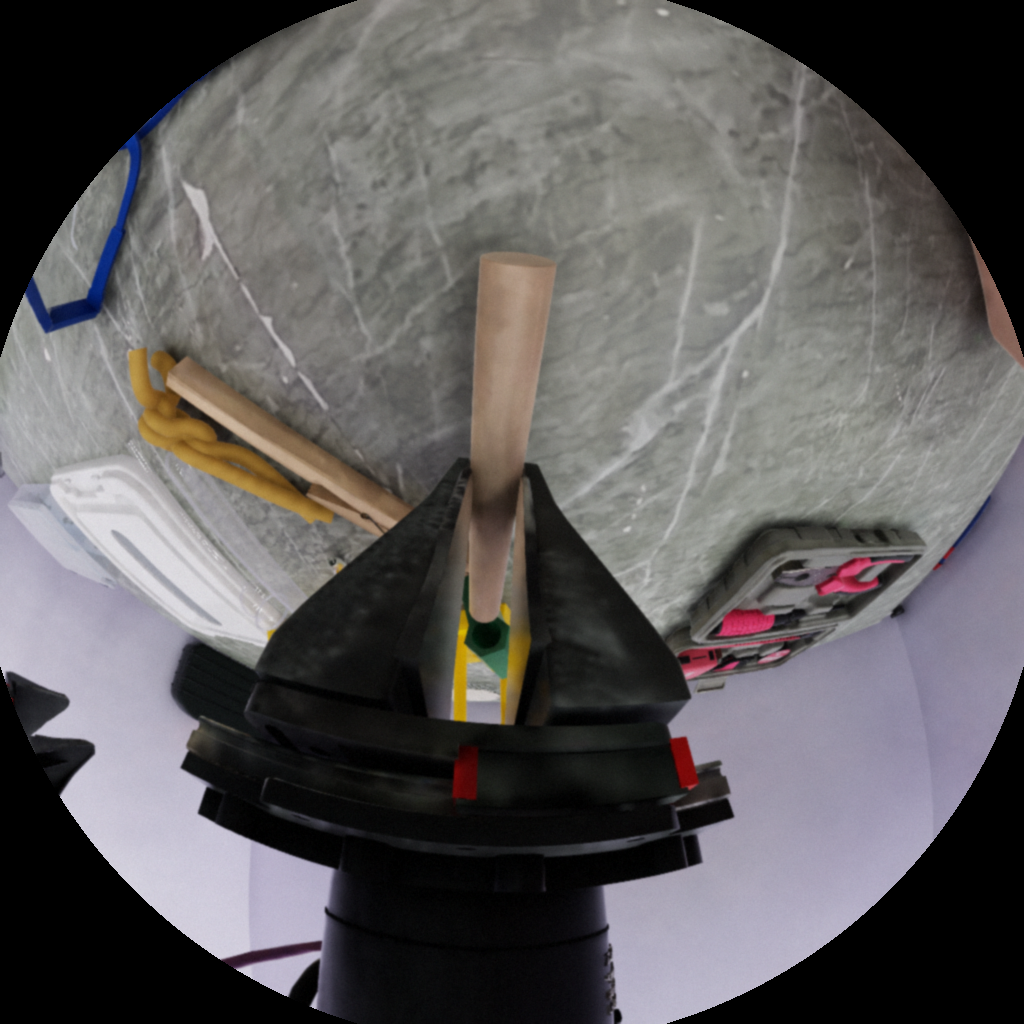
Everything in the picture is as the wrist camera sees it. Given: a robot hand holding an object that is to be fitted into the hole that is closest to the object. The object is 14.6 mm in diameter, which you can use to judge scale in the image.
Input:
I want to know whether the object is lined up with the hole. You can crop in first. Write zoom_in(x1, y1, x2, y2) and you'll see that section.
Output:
zoom_in(380, 540, 520, 680)
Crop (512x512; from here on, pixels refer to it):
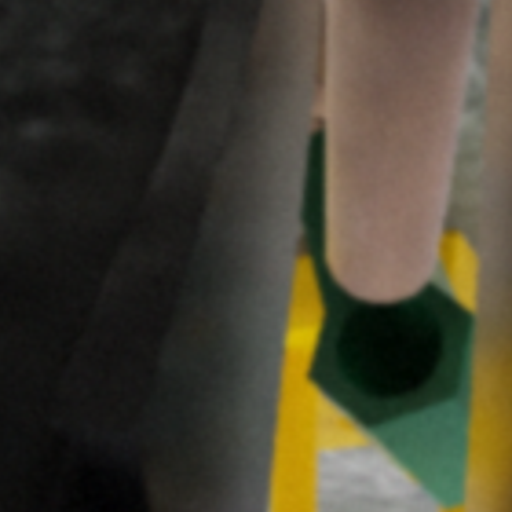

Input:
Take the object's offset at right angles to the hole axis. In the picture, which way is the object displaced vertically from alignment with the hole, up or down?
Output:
Up

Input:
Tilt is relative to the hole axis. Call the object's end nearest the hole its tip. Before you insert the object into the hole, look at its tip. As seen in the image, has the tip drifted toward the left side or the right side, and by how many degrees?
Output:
The left side, 18.4 degrees

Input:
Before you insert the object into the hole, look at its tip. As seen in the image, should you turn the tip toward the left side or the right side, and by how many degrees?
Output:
The right side, 18.4 degrees
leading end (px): (381, 252)
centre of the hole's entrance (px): (389, 345)
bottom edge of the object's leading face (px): (379, 303)
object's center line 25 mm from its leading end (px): (389, 164)
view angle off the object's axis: 24.5 degrees
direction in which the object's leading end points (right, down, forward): [-0.10, 0.64, 0.77]
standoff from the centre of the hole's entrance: 14 mm
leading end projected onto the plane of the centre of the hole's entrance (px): (410, 294)
